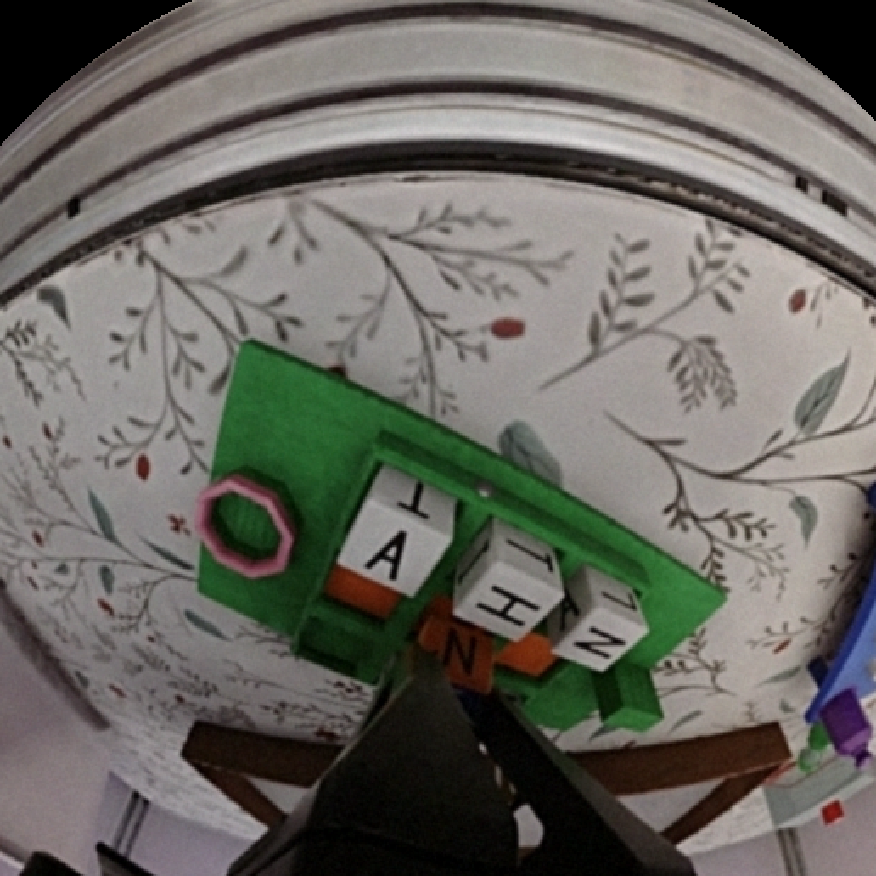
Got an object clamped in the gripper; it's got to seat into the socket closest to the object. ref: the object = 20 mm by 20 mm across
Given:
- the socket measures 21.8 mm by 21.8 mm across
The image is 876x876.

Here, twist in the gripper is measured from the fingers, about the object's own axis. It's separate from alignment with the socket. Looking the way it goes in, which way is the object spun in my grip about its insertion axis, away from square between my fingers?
Counterclockwise

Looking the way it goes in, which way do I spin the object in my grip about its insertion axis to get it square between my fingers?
Clockwise

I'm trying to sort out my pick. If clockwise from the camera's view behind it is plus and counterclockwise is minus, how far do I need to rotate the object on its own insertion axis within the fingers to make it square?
13°

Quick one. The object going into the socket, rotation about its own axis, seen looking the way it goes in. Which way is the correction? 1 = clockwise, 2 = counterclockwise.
1

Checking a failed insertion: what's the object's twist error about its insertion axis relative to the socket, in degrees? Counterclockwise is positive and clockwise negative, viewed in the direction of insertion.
6°

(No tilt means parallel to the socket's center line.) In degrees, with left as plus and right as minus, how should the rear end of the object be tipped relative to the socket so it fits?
-5°

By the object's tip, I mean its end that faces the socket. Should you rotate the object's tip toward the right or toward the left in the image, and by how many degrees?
Toward the left, 5°
